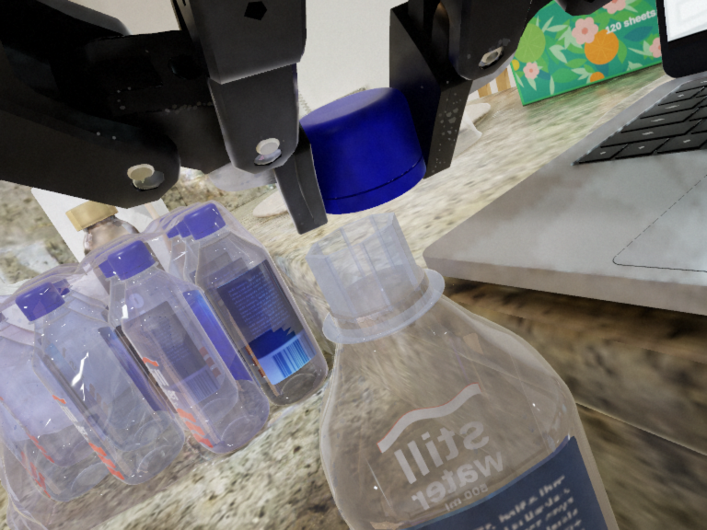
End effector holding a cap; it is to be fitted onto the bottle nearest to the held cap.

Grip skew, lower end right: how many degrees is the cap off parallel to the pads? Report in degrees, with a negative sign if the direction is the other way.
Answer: 0

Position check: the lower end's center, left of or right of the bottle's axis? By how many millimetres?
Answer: 9.4 mm right

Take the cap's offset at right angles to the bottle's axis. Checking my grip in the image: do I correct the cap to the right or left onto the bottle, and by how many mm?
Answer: Left, 9.4 mm

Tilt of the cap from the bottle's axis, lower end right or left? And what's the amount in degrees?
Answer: 4 deg left

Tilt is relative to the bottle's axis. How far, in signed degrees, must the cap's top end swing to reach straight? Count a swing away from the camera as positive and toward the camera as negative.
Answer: +10°

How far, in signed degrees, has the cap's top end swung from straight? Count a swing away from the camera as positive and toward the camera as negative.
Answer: -10°

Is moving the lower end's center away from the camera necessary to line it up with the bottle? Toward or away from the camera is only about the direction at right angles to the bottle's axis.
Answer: no

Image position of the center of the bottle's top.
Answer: [349, 234]

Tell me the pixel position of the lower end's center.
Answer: [370, 185]

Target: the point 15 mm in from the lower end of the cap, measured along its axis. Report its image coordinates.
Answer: [350, 129]

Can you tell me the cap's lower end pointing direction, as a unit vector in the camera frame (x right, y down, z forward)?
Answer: [0.33, 0.82, 0.47]

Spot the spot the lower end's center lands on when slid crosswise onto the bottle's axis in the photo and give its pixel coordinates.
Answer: [337, 208]

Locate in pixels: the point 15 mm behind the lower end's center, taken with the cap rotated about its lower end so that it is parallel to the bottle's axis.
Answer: [345, 129]

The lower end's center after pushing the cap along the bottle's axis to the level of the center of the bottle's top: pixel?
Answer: [380, 210]
